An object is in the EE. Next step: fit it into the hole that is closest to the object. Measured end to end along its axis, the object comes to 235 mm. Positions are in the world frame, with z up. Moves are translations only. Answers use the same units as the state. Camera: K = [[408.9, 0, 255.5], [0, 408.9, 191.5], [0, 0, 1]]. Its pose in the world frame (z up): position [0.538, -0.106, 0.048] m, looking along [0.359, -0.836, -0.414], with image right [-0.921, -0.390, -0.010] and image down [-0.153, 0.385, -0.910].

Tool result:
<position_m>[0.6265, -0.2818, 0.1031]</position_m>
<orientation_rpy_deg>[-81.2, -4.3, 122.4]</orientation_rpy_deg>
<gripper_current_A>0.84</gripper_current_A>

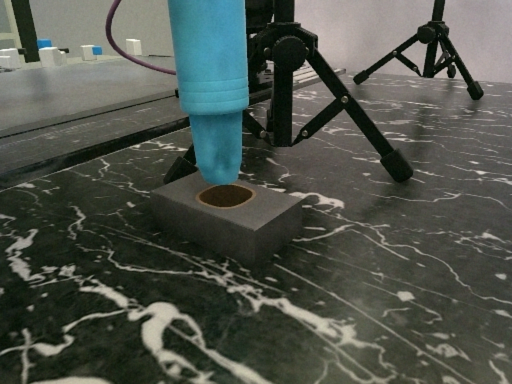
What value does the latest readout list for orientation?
[-81.2, -4.3, 122.4]
